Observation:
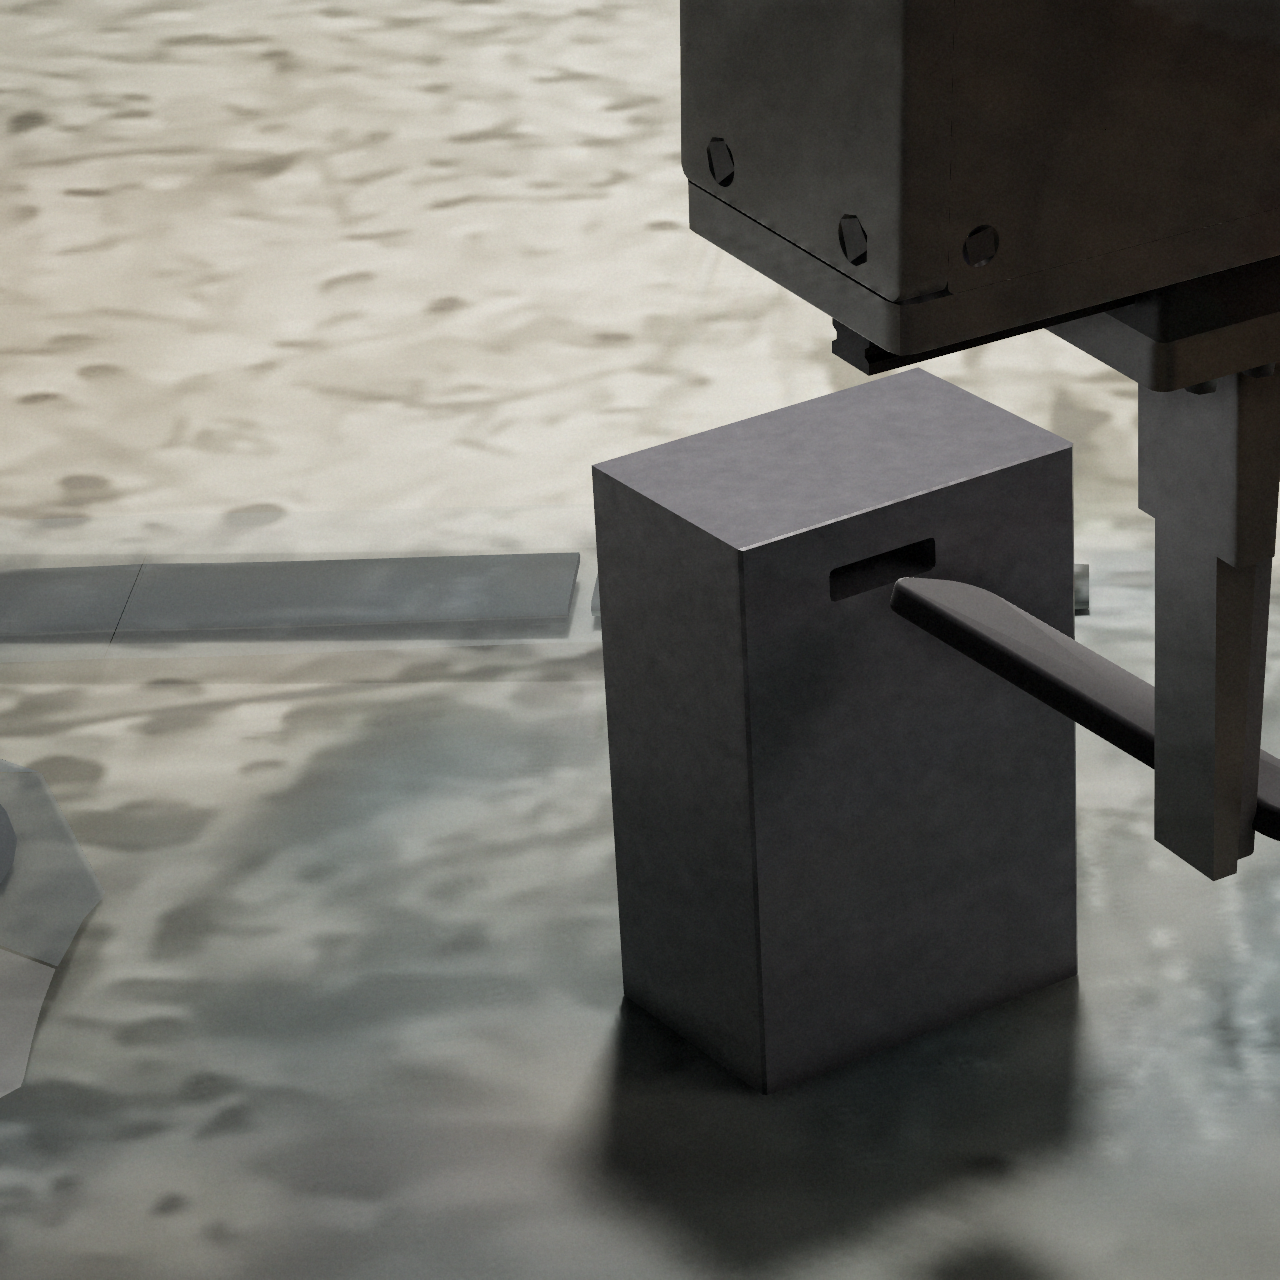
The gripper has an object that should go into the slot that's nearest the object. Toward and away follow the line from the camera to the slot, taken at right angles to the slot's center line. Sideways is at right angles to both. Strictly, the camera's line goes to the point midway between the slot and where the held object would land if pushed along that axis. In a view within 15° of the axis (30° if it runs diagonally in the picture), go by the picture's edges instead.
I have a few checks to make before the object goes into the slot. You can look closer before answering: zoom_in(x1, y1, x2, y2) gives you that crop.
zoom_in(670, 400, 1220, 950)
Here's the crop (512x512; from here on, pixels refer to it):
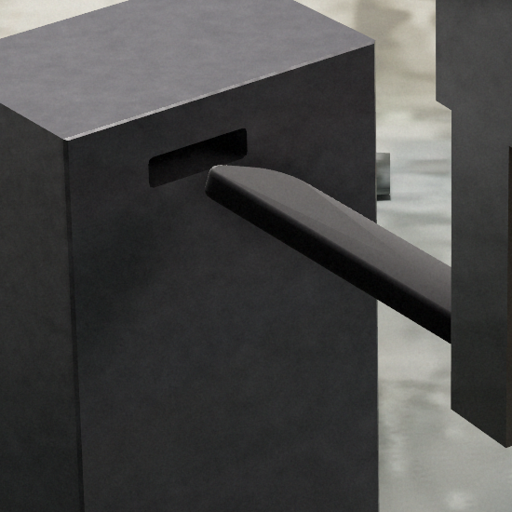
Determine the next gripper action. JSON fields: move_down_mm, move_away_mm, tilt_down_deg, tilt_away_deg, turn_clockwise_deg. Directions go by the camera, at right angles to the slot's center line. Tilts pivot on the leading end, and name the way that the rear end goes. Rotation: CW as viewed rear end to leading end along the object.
{"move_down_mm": 0.2, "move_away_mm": 0.2, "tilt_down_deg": -1, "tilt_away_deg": 1, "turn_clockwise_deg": -20}
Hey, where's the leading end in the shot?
[236, 177]
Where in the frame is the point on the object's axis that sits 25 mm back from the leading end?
[336, 236]
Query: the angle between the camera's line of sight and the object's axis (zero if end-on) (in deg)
41
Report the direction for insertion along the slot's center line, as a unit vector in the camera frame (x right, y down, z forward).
[-0.54, -0.34, 0.77]
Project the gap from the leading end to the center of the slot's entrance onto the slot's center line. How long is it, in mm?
9.7 mm
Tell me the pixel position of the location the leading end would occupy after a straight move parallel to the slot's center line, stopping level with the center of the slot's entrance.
[198, 155]
